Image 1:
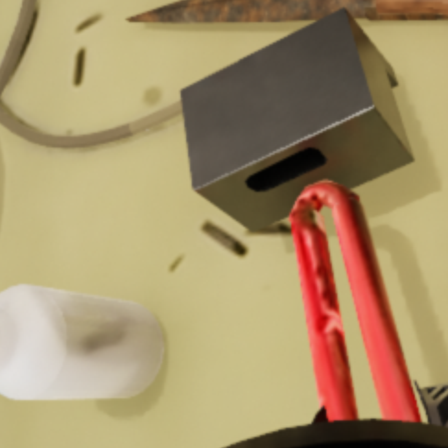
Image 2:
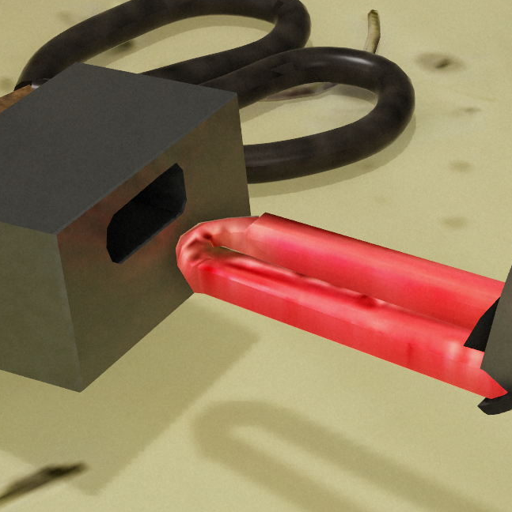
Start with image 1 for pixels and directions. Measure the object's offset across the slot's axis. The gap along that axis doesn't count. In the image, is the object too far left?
No

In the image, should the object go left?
Yes

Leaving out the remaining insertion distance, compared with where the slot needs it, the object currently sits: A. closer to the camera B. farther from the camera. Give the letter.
B

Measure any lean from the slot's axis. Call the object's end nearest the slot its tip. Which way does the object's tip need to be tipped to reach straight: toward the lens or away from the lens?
Away from the lens, by 4°.

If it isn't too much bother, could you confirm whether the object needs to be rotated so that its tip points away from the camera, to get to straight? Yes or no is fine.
Yes
